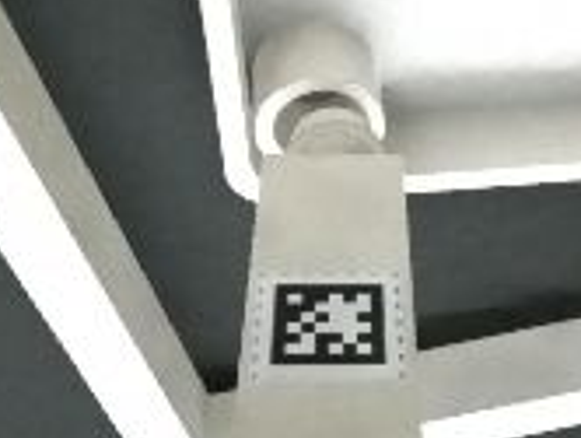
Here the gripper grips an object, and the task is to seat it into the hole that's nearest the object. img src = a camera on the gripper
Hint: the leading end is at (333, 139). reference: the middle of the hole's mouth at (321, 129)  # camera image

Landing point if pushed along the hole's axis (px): (331, 117)
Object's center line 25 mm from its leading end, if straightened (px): (341, 212)
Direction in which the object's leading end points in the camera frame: [-0.04, -0.58, 0.81]
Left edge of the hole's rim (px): (273, 134)
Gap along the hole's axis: 8.7 mm
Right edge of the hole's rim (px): (370, 124)
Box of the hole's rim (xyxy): [273, 91, 369, 165]
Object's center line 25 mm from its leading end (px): (332, 205)

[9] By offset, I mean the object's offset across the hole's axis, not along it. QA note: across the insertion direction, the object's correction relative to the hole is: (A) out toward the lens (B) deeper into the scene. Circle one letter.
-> B

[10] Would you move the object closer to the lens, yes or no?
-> No

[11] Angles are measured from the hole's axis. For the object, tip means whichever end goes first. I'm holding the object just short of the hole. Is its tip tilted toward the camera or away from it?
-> Away from the camera.

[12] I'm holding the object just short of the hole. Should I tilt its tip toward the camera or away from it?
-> Toward the camera.
